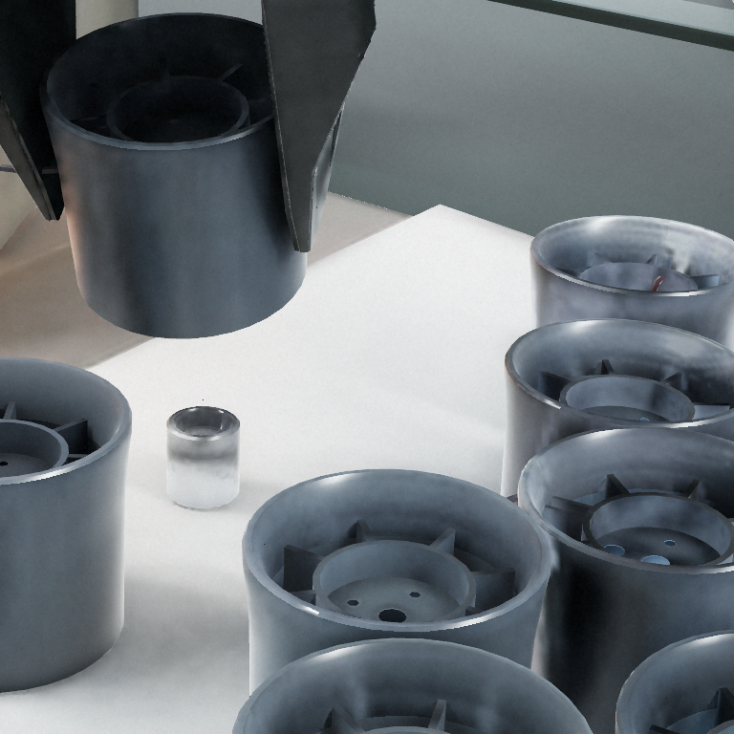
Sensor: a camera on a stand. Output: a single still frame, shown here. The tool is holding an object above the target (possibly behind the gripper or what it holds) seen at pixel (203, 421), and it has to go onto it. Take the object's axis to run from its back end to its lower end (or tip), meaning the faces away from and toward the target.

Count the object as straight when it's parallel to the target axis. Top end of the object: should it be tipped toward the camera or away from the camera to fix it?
away
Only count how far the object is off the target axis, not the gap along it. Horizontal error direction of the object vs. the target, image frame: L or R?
L
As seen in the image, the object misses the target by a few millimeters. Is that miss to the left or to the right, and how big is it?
To the left, 3 mm
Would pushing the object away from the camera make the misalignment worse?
No
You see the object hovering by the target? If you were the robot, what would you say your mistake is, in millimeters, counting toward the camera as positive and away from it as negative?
+8 mm
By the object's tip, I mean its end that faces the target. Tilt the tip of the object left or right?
Left
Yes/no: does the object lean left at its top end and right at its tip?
yes
